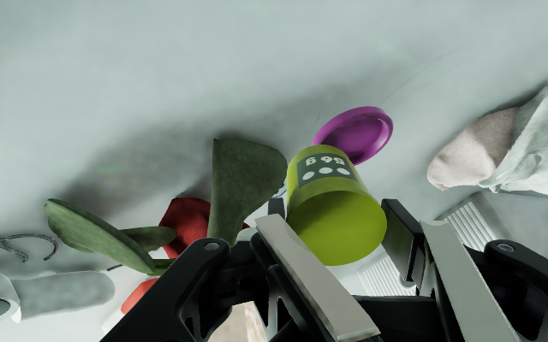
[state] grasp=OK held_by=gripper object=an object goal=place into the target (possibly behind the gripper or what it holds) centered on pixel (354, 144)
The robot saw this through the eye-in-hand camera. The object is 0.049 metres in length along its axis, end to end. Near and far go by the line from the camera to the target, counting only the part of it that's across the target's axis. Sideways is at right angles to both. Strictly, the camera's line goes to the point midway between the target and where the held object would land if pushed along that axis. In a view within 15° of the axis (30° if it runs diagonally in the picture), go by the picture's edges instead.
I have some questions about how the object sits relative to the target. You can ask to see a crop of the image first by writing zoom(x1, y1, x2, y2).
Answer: zoom(100, 50, 390, 340)
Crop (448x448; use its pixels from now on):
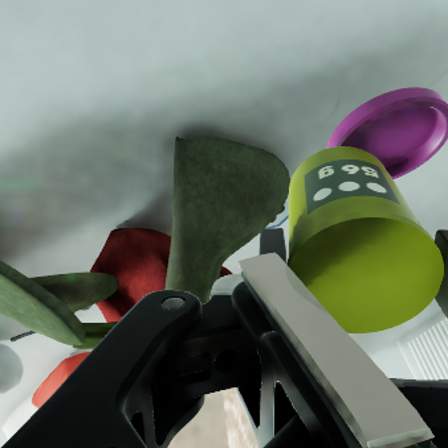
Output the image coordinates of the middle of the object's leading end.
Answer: [338, 187]
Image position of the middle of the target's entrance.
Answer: [393, 146]
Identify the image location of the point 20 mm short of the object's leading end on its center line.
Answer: [345, 220]
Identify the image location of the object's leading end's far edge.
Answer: [355, 223]
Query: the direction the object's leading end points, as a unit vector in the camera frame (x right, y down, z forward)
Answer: [-0.01, -0.56, 0.83]
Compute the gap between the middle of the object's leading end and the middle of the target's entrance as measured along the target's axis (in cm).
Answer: 1.0 cm
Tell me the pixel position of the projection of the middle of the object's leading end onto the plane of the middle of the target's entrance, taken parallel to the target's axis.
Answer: [329, 168]
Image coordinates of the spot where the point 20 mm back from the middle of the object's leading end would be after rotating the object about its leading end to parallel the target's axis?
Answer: [358, 232]
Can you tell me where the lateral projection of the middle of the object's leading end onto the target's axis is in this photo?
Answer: [404, 165]
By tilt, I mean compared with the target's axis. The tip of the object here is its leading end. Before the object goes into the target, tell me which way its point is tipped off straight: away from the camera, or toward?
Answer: Away
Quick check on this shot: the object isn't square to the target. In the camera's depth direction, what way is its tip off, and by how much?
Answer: Away from the camera, 26°
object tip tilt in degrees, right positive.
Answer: 5
